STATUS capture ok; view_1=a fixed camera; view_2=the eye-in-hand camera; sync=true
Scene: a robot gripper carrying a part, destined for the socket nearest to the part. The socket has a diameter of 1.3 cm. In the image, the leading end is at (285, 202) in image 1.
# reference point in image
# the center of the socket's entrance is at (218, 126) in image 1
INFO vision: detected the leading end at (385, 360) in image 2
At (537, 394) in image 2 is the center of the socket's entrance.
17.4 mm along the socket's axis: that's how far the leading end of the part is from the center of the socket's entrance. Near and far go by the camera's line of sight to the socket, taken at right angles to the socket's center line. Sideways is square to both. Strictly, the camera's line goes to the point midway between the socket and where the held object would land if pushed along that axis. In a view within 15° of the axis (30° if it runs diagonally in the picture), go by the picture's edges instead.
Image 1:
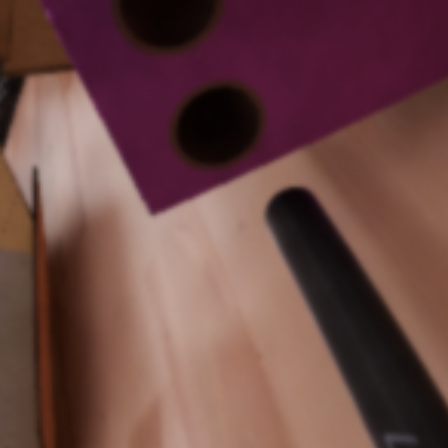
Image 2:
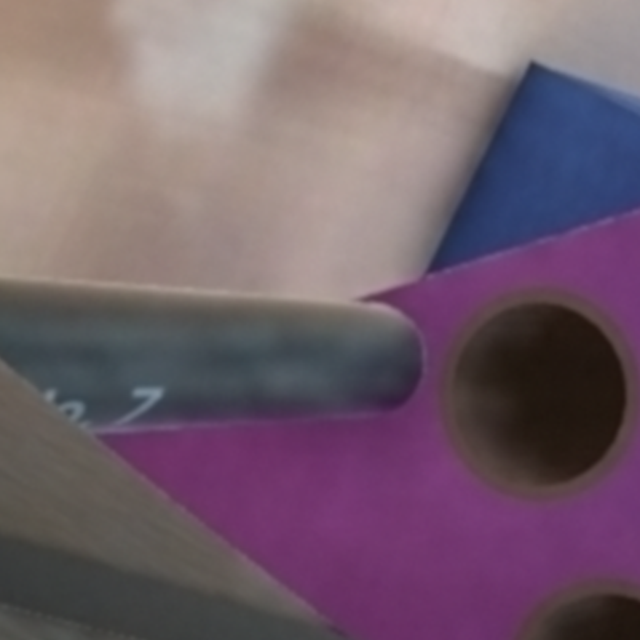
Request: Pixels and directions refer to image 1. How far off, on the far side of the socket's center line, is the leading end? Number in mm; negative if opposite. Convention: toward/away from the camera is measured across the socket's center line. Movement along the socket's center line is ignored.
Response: +3.6
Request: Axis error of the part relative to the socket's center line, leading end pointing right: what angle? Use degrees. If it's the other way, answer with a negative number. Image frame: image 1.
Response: +2
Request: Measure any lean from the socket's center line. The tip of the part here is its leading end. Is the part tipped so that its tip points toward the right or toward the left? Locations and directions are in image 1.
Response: Its tip points toward the right.
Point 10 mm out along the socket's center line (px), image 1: (241, 162)
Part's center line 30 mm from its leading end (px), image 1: (393, 392)
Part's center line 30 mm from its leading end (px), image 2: (150, 358)
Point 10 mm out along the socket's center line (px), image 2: (480, 395)
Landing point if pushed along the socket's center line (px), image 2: (493, 361)
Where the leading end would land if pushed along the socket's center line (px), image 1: (240, 136)
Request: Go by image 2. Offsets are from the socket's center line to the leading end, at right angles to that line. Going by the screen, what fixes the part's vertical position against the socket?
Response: Bring it lower
